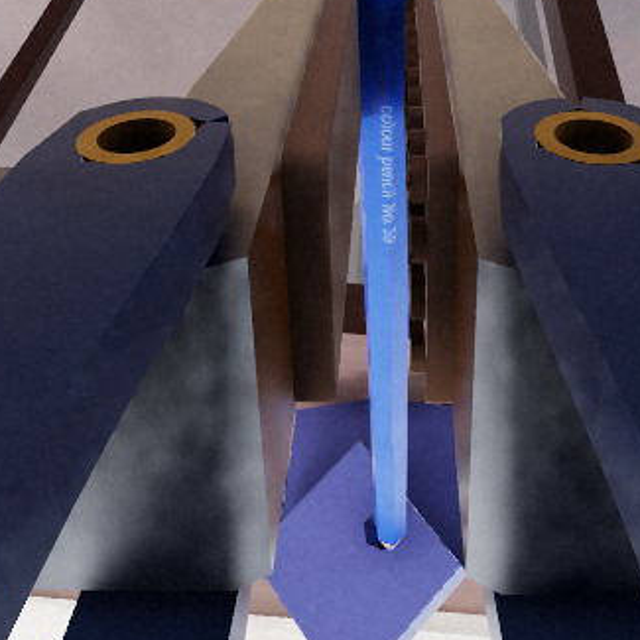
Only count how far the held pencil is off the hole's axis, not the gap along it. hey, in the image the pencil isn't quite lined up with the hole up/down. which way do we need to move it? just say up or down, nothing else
up
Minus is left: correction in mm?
-2.9 mm
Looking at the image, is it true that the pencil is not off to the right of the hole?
No
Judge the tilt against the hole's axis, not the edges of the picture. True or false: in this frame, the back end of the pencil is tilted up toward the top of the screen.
True
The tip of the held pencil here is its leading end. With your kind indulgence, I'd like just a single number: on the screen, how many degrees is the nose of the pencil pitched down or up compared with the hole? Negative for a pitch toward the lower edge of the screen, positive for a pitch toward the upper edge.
-15.3°
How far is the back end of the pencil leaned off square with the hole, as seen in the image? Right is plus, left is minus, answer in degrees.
7.5°
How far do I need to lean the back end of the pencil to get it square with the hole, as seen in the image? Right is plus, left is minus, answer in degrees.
-7.5°
